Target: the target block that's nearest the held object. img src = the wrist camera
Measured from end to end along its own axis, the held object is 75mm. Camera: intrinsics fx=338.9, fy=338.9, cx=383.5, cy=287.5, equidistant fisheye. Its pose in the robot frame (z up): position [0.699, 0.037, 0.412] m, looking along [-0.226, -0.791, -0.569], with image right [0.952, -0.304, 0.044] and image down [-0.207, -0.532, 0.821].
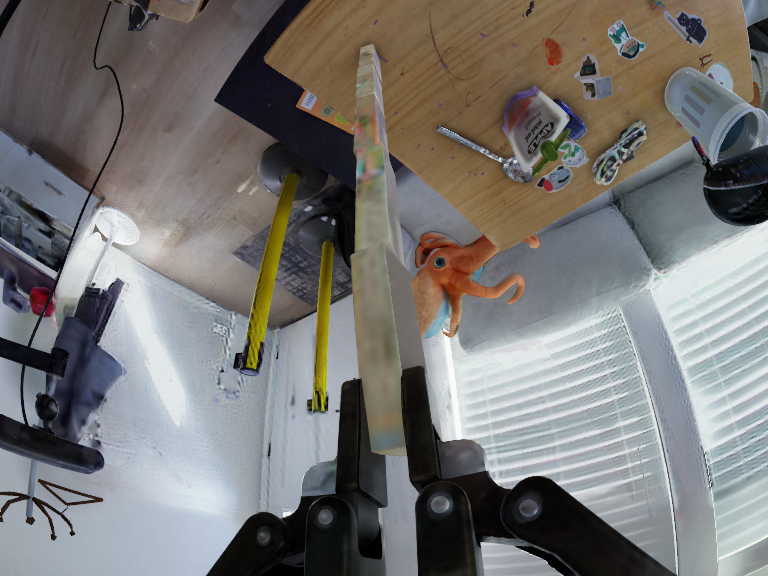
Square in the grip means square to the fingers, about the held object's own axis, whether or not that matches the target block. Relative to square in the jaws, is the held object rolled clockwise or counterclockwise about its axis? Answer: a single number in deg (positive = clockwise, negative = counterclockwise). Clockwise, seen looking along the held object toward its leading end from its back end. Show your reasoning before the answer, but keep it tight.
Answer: Across its leading end, its midline runs from [365, 270] to [397, 257]
Square in the fingers, that would run from [364, 268] to [398, 259]
So it's rolled about 11° counterclockwise
So: -11
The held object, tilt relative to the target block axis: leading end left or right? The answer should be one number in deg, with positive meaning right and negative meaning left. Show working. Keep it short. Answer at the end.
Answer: Leading end at [381, 263]
50 mm back along its center line: [394, 379]
If it were straight, that would be at [387, 379]
The difference has a component of 7.7 px right
At about 2.95 px/mm, that's 7.7 / 2.95 = 2.6 mm
Its back end leans asin(2.6 / 50) = 3° that way, so its leading end points left
So: -3
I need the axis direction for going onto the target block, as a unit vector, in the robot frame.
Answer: [0.00, 0.00, -1.00]
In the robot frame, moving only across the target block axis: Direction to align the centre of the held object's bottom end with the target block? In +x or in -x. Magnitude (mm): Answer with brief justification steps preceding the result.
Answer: Move right ≈ 0.1 mm, along [0.96, -0.28, 0.00]
Move away from the camera ≈ 2.1 mm, along [-0.28, -0.96, 0.00]
x: 0.1 × 0.96 + 2.1 × -0.28 = -0.5 mm
So: -x, 0.5 mm
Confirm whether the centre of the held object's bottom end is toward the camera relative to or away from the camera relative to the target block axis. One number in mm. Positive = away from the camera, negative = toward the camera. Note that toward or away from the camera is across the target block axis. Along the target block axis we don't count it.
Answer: -2.1
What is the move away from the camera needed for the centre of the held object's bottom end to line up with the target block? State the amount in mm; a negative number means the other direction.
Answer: 2.1
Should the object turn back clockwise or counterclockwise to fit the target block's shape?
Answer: clockwise
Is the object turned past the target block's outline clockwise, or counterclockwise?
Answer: counterclockwise
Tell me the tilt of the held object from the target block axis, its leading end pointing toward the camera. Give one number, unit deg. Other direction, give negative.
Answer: 0
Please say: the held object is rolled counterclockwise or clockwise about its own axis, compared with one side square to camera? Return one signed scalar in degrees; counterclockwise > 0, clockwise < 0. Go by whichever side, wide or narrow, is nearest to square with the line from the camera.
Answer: 24
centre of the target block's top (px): [381, 265]
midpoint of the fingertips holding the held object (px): [390, 390]
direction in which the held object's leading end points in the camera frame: [-0.10, -0.82, 0.57]
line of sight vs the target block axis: 51°
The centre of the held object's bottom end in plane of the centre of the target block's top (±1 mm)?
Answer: yes
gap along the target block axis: 0.9 mm
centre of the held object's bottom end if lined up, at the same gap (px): [381, 267]
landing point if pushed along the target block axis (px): [381, 262]
